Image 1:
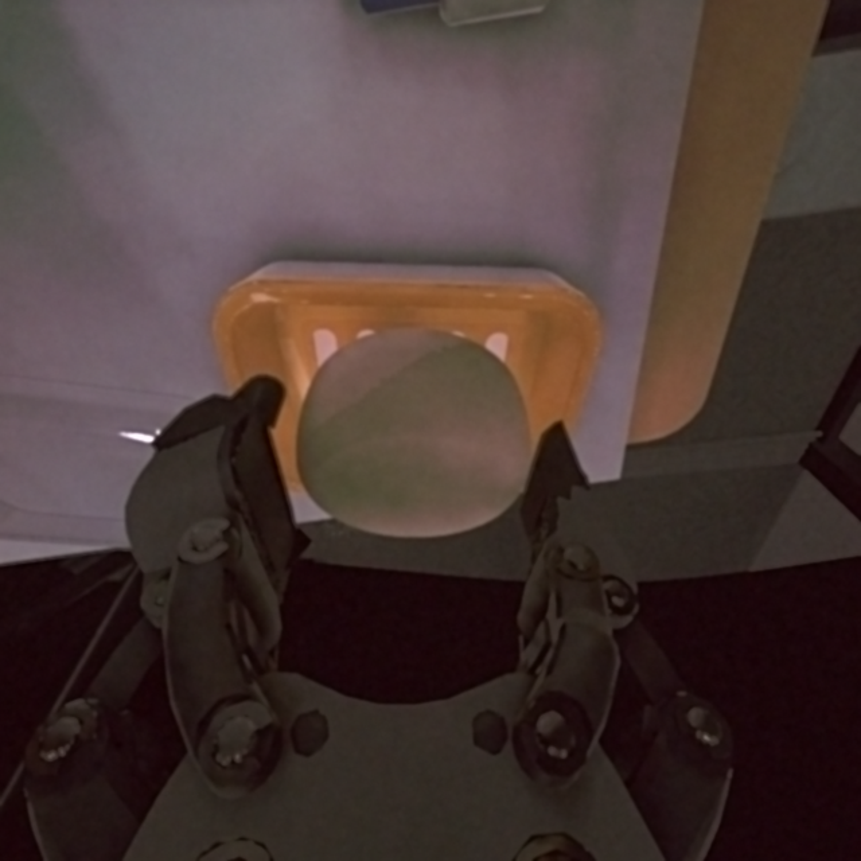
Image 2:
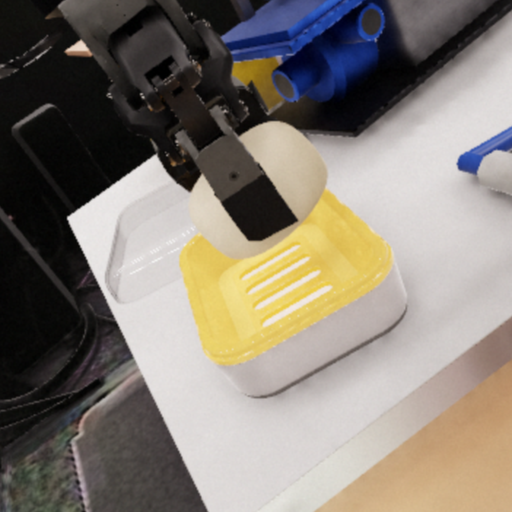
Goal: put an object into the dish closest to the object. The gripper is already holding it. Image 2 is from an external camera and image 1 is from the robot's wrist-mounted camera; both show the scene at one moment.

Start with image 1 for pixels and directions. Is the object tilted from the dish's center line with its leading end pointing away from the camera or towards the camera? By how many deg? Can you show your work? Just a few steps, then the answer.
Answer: If it were straight, the object would be seen about 36° from end-on
It's seen about 48° from end-on
Its back end leans 48 - 36 = 12° away from the camera, so its leading end points towards the camera
=> 12 degrees towards
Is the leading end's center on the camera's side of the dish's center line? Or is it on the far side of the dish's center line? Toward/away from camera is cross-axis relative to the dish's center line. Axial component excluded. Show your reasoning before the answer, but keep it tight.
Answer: Image 1: leading end at [415, 405], dish at [411, 412]
Image 2: leading end at [275, 210], dish at [264, 250]
Let g be the gap along the axis, d the offset away from image 1's camera, and s the offset to the right in image 1
s ≈ 1.4 mm
In image 1 it looks -2.1 mm out along the axis: 0.6 g + 0.8 d - 0.01 s = -2.1
In image 2 it looks 13.9 mm out along the axis: 0.88 g - 0.01 d - 0.47 s = 13.9
Solving: g = 16.4 mm, d = -14.9 mm
=> Camera's side
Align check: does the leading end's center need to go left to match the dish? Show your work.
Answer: Leading end at [415, 405], dish at [411, 412]
Gap along the axis ≈ 16.3 mm
Pushed straight in, it lands at [415, 378]
Its miss has a component of 3.9 px right
Scale that way ≈ 2.76 px/mm
Offset = 3.9 / 2.76 = 1.4 mm
=> Yes
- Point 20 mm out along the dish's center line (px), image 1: [411, 447]
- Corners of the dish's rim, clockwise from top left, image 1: [217, 302], [599, 311], [545, 487], [271, 487]
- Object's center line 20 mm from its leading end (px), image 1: [414, 456]
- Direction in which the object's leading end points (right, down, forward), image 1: [-0.01, -0.79, 0.62]
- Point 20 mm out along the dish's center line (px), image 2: [245, 219]
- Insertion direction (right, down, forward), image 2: [0.51, 0.75, 0.42]
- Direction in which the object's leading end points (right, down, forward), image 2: [0.69, 0.62, 0.37]
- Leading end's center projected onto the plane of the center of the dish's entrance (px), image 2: [290, 236]
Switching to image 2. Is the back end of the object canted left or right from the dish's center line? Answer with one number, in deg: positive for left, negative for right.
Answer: 13
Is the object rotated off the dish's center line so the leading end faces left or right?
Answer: Right
